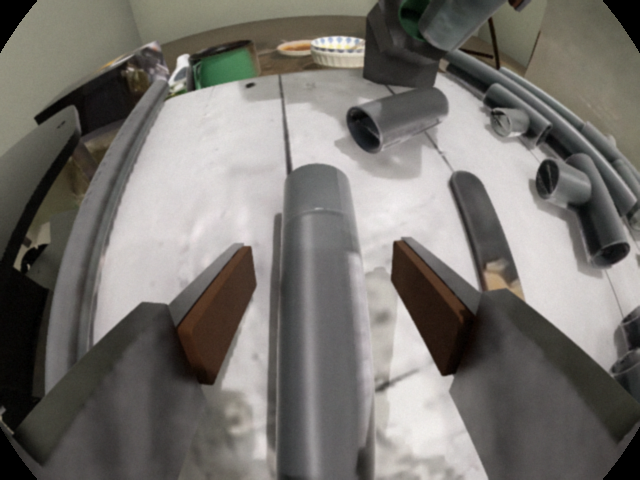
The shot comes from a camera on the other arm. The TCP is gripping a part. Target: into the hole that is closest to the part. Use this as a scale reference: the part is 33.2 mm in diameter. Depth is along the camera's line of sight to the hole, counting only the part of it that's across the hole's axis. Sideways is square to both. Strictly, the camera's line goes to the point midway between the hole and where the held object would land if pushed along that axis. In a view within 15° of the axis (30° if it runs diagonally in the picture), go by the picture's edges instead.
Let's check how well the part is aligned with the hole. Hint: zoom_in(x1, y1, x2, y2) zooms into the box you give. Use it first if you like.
zoom_in(370, 0, 500, 130)
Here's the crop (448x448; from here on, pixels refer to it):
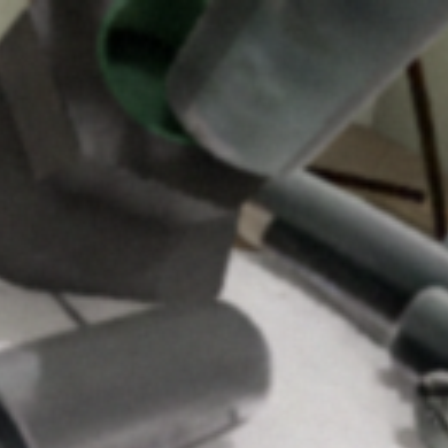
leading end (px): (242, 110)
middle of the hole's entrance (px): (185, 64)
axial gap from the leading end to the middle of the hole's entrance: 10.5 mm
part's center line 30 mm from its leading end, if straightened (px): (322, 82)
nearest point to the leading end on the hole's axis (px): (207, 52)
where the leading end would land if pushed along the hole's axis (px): (219, 119)

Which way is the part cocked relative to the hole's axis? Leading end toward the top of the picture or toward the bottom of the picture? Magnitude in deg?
down, 19.4°

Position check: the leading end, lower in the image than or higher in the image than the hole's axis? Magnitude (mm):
lower, 13.9 mm
